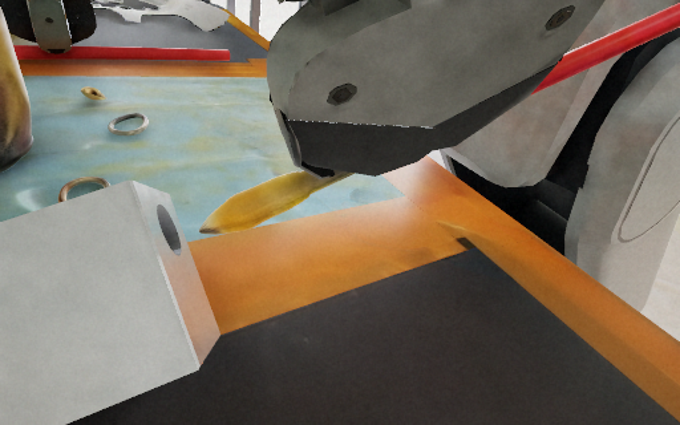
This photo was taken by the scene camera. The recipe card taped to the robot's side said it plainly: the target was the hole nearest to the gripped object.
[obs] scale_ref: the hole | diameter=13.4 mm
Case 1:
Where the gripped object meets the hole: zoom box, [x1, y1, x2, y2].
[130, 150, 300, 320]
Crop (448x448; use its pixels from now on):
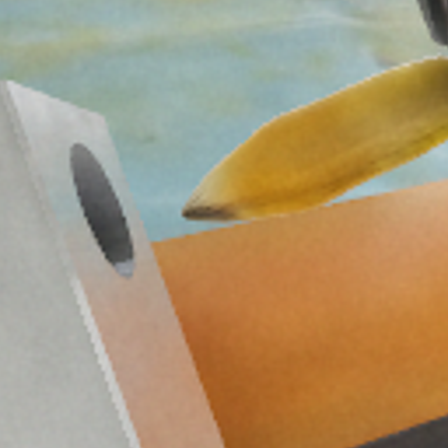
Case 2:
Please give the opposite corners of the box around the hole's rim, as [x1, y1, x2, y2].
[70, 142, 134, 278]
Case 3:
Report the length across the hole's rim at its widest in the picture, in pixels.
147
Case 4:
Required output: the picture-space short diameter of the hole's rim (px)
37
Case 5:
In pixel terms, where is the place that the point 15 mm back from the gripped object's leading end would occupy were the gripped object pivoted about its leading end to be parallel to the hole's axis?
(329, 163)
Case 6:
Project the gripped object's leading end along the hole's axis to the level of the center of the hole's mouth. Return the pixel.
(120, 237)
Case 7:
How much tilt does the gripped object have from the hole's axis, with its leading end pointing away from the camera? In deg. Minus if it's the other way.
4
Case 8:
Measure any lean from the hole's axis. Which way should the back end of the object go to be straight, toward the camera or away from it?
Away from the camera, by 4°.
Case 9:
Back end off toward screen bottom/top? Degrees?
Toward screen top, 5°
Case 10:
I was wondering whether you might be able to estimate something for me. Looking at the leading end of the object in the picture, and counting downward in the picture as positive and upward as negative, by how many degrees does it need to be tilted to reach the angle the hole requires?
-5°
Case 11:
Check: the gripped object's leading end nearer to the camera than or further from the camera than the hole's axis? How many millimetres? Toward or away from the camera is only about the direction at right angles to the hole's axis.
1.9 mm further
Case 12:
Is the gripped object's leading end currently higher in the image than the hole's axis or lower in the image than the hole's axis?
Lower
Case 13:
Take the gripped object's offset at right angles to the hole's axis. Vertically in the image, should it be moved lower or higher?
Higher
